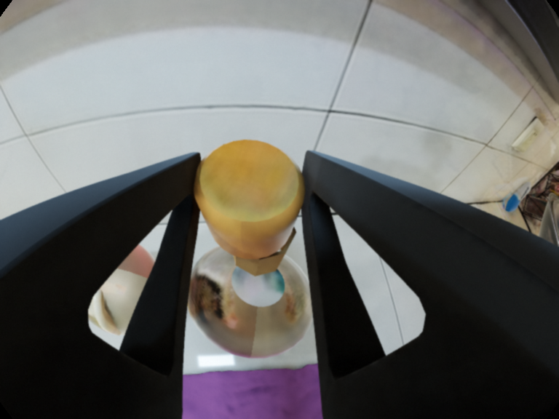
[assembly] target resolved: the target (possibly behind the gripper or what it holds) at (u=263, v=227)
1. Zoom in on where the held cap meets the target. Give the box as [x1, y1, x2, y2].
[160, 130, 320, 290]
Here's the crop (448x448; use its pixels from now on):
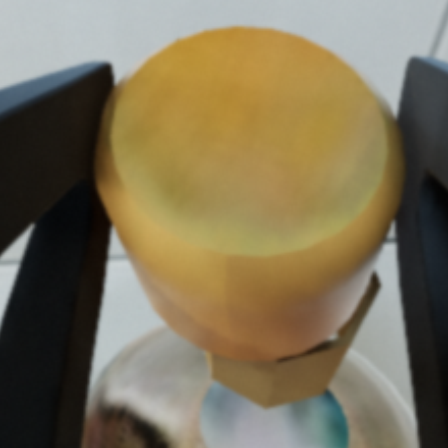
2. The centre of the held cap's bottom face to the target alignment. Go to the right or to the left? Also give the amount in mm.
6 mm right
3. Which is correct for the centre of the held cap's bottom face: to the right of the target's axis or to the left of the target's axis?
Left
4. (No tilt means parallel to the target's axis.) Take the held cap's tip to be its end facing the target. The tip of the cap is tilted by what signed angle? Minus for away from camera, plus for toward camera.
-5°
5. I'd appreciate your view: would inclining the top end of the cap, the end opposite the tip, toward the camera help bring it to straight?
No
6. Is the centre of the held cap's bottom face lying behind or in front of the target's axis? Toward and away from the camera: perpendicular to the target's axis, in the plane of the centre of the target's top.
In front
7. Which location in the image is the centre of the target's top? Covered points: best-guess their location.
(288, 272)
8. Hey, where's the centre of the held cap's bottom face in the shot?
(252, 244)
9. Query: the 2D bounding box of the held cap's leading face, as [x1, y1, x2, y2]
[133, 144, 370, 361]
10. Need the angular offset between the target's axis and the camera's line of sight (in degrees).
28
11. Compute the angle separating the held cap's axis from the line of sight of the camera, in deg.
24
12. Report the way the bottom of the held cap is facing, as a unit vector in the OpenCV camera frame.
[-0.15, 0.44, 0.88]
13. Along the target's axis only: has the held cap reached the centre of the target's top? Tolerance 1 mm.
No
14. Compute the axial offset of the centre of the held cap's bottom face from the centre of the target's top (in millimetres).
8
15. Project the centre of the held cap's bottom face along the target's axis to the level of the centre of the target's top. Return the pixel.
(249, 269)
